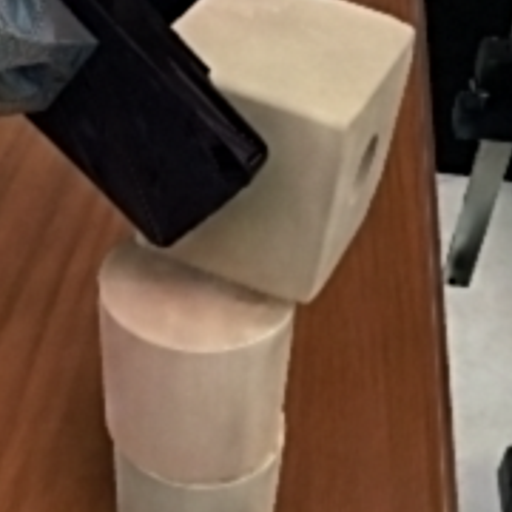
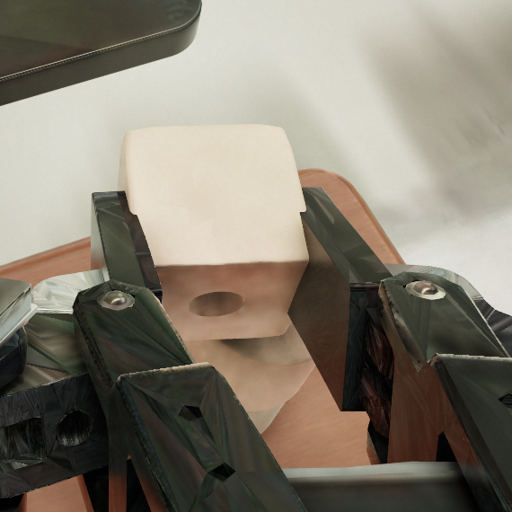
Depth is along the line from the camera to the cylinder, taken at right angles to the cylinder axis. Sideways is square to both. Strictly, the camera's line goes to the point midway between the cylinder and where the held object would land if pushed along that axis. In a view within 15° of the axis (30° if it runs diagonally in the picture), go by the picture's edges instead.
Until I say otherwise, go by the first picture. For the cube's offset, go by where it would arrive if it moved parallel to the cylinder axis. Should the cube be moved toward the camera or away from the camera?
toward the camera

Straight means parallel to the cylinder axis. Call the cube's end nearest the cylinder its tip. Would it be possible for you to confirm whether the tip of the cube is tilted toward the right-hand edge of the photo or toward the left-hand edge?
It is tilted toward the left-hand edge.

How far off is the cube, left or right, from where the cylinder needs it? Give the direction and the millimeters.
8.1 mm right

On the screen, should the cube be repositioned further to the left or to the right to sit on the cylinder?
It should be repositioned further to the left.
